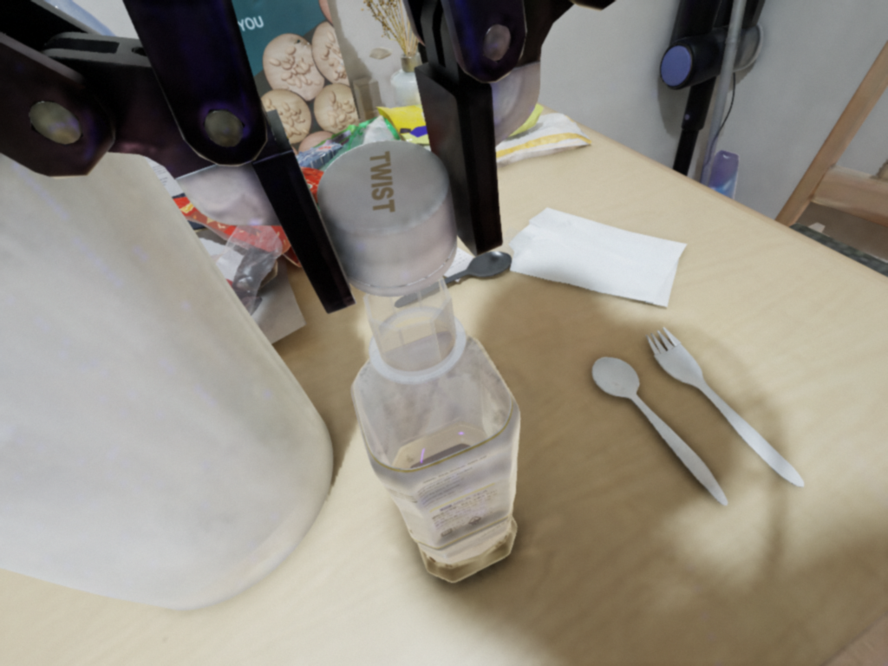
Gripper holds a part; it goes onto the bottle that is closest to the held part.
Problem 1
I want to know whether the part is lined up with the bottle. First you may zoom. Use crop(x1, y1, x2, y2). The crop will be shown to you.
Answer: crop(230, 130, 520, 420)
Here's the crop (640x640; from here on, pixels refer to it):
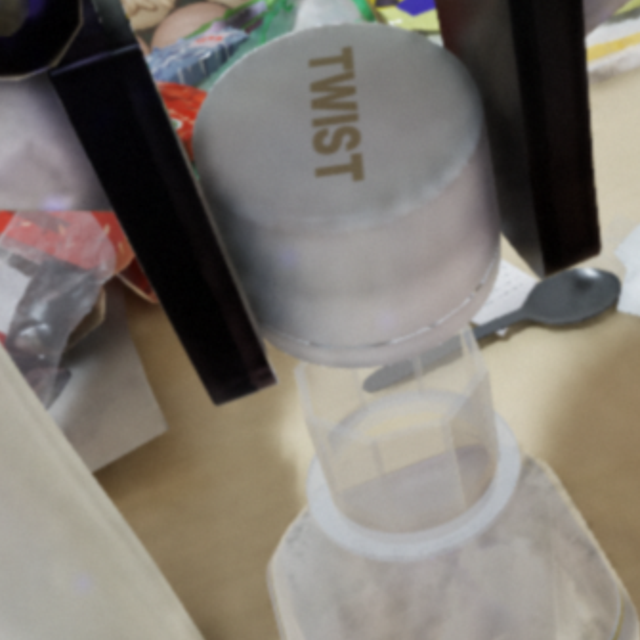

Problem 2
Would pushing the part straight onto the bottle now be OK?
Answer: Not yet. Tilt the part's top 13° to the far side, pivoting on its bottom. Then slide it straight on.
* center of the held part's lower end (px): x=367, y=257
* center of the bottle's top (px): x=389, y=369
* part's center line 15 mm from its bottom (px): x=344, y=162
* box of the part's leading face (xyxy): [236, 160, 500, 368]
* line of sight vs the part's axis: 42°
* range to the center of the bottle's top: 12.5 cm
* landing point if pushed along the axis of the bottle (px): x=394, y=367
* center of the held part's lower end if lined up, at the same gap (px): x=362, y=259
